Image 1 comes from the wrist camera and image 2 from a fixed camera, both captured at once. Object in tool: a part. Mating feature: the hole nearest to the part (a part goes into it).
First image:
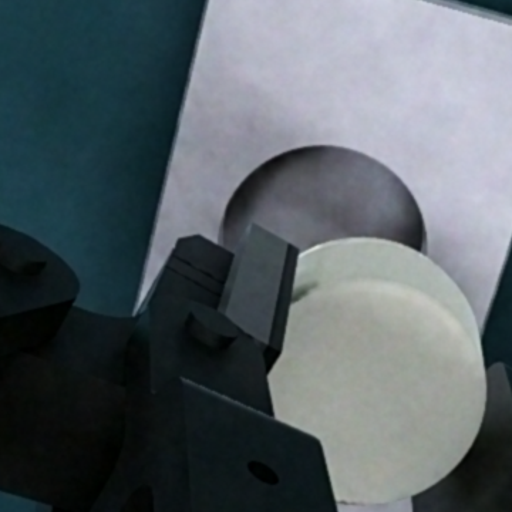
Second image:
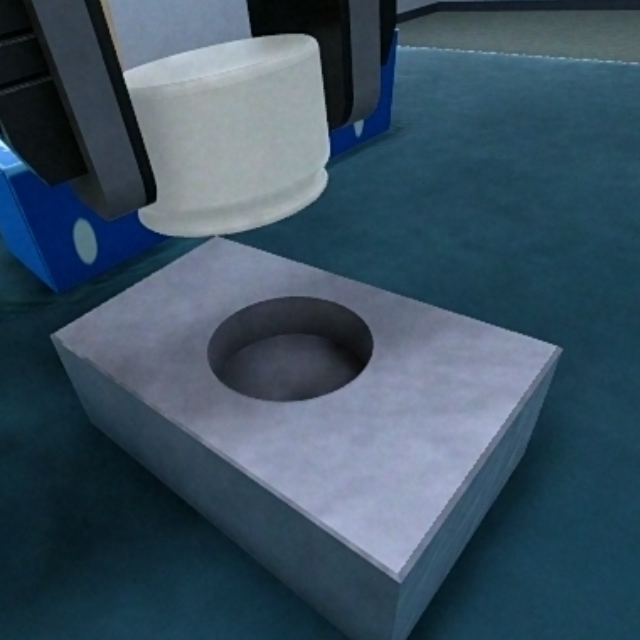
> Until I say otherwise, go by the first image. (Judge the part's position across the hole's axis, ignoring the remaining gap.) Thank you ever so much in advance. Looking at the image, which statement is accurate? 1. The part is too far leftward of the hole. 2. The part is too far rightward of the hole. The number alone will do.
2
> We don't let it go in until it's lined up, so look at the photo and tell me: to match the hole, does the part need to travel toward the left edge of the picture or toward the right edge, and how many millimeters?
Toward the left edge, 5 mm
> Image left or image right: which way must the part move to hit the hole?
Image left
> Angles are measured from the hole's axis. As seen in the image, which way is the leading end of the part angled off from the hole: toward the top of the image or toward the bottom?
top
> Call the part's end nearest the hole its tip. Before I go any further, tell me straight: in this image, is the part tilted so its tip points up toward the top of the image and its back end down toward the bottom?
Yes
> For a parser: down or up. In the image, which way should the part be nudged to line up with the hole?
up
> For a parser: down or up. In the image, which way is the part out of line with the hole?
down
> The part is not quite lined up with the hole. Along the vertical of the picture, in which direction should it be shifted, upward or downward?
Upward
